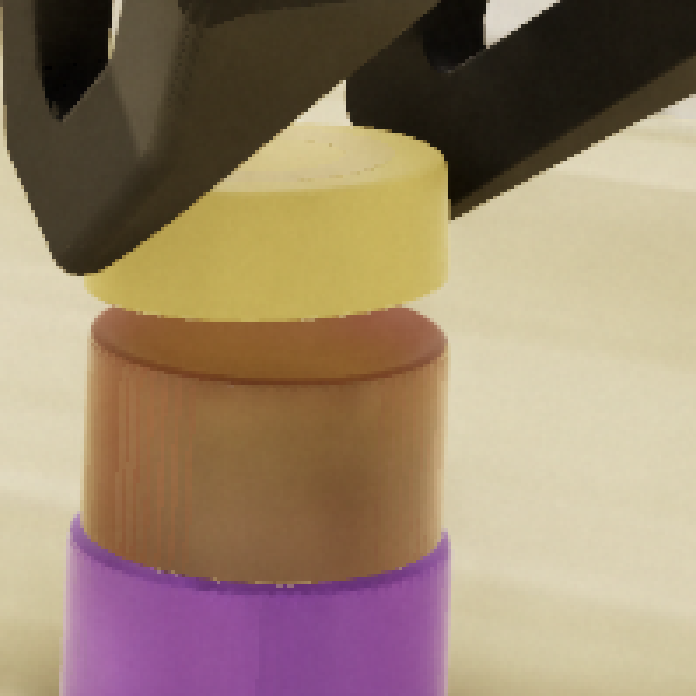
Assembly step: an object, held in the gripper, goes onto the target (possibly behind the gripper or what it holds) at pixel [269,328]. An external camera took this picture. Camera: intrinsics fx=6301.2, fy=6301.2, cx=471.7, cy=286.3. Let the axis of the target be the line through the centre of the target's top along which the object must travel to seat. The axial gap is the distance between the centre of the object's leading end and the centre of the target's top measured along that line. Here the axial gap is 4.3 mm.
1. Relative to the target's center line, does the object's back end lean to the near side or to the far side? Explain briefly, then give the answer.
If it were straight, the object would be seen about 74° from end-on
It's seen about 77° from end-on
Its back end leans 77 - 74 = 3° to the far side, so its bottom points to the near side
Answer: Far side
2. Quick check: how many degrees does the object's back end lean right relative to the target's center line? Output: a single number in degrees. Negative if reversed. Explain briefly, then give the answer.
Bottom at (266, 280)
10 mm back along its center line: (263, 158)
If it were straight, that would be at (271, 160)
The difference has a component of 7.5 px left
At about 12.53 px/mm, that's 7.5 / 12.53 = 0.6 mm
Its back end leans asin(0.6 / 10) = 3° that way, so its bottom points right
Answer: -3
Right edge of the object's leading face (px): (450, 277)
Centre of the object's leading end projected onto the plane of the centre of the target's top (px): (264, 331)
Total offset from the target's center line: 1.0 mm
